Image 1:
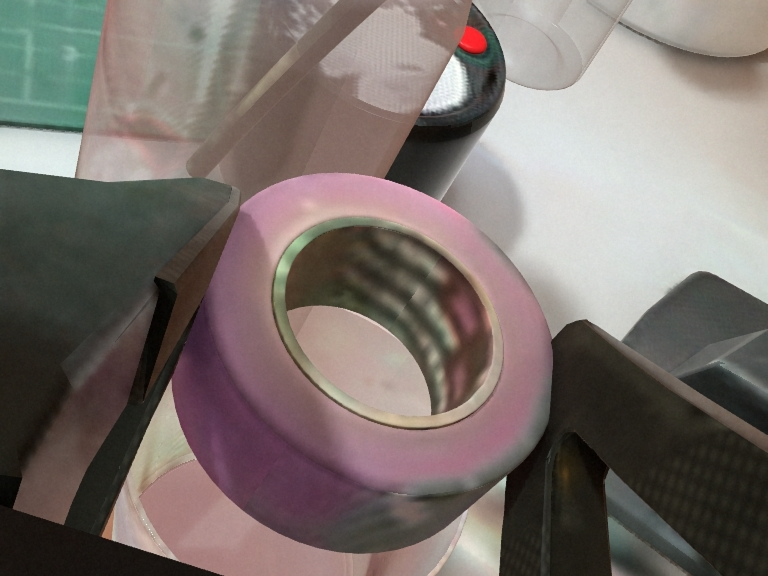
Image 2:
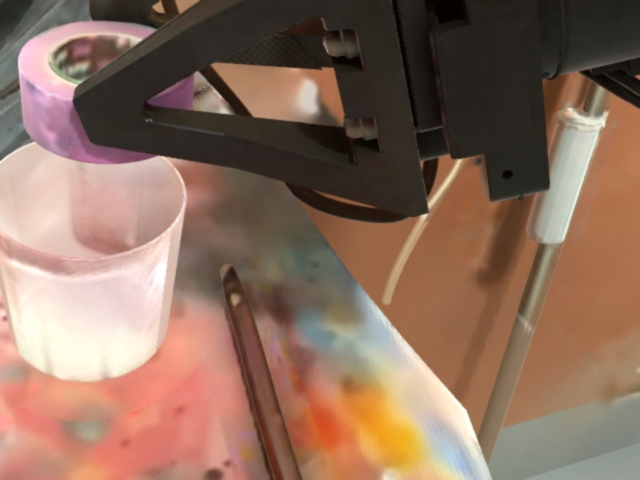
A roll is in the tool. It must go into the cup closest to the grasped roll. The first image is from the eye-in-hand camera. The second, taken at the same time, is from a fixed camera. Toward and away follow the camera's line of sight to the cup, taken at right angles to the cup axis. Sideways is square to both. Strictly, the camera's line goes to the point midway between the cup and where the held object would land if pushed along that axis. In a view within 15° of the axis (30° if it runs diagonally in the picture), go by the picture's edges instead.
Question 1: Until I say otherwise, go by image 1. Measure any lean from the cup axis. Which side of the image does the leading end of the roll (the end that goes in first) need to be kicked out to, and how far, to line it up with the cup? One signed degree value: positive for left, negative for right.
-3°
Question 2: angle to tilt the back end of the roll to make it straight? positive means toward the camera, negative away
+2°
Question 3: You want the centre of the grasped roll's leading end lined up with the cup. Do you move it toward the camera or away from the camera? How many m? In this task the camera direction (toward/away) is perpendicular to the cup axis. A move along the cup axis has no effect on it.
0.0066 m away
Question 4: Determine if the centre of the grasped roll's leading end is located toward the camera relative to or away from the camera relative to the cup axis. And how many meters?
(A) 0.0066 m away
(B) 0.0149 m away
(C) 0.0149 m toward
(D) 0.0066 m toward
D
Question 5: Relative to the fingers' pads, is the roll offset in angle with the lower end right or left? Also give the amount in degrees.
0°
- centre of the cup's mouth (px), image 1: x=307, y=442
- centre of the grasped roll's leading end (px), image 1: x=340, y=388
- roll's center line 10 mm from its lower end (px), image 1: x=369, y=347
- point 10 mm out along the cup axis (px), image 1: x=326, y=411
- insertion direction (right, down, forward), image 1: [-0.33, 0.57, 0.75]
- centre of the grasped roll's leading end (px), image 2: x=109, y=117
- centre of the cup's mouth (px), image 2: x=86, y=191
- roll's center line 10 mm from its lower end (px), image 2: x=108, y=83
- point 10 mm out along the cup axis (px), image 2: x=85, y=163
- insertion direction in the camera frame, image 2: [-0.14, 0.74, 0.66]
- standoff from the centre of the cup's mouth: 0.0265 m
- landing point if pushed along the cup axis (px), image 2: x=109, y=197
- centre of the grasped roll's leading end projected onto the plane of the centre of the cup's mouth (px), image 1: x=287, y=475
